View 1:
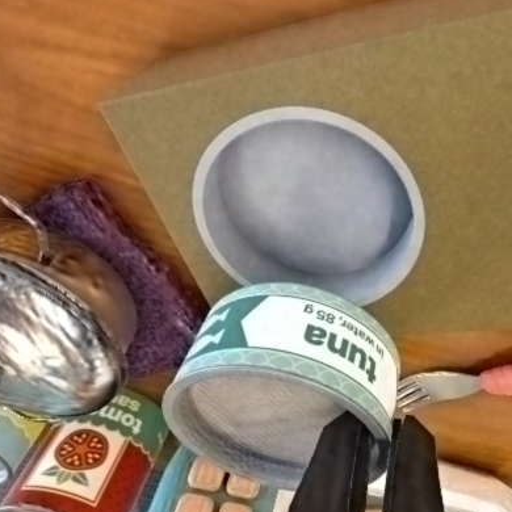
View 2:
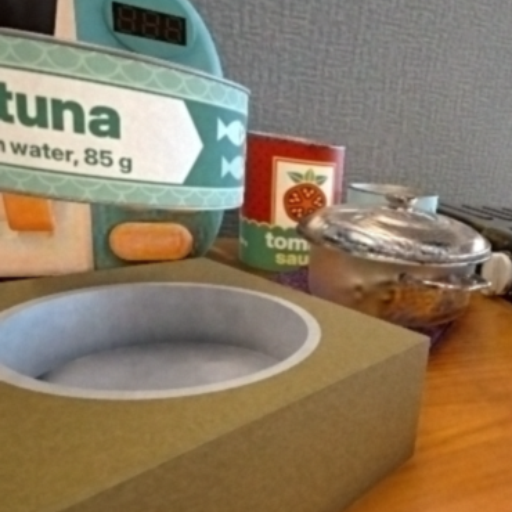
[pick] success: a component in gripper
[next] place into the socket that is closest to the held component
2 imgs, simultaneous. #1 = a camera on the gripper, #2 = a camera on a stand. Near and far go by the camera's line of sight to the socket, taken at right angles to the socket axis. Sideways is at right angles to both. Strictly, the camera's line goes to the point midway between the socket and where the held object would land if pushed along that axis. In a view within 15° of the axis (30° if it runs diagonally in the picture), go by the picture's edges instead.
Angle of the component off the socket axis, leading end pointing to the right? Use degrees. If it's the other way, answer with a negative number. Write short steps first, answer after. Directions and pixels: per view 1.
Leading end at x=301, y=354
30 mm back along its center line: x=276, y=436
If it were straight, that would be at x=281, y=434
The difference has a component of 3.5 px to the left
At about 3.55 px/mm, that's 3.5 / 3.55 = 1.0 mm
Its back end leans asin(1.0 / 30) = 2° that way, so its leading end points to the right
Final answer: +2

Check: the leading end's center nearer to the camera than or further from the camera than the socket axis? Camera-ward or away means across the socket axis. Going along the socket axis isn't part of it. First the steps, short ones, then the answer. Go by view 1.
View 1: leading end at x=301, y=354, socket at x=307, y=226
View 2: leading end at x=115, y=192, socket at x=168, y=325
Let g be the gap along the axis, d the offset away from view 1's camera, and s the offset to the right in view 1
s ≈ 9.7 mm
In view 1 it looks 39.5 mm out along the axis: 0.58 g + 0.81 d - 0.04 s = 39.5
In view 2 it looks 36.3 mm out along the axis: 0.93 g + 0.36 d - 0.02 s = 36.3
Solving: g = 27.9 mm, d = 29.3 mm
Final answer: Further

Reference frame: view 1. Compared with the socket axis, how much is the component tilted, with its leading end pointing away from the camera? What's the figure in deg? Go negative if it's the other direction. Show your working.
If it were straight, the component would be seen about 50° from end-on
It's seen about 53° from end-on
Its back end leans 53 - 50 = 3° further from the camera, so its leading end points nearer to the camera
Final answer: -3
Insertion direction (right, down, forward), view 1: [0.13, -0.69, 0.71]
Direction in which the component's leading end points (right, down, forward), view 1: [0.18, -0.72, 0.67]
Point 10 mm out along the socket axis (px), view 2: x=167, y=287
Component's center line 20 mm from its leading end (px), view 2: x=113, y=114
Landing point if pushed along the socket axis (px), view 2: x=121, y=291
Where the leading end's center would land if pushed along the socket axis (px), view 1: x=316, y=298

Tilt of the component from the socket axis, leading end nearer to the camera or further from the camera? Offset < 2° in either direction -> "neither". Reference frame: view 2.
Nearer

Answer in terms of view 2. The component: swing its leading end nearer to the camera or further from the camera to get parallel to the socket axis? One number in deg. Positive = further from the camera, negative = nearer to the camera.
+3
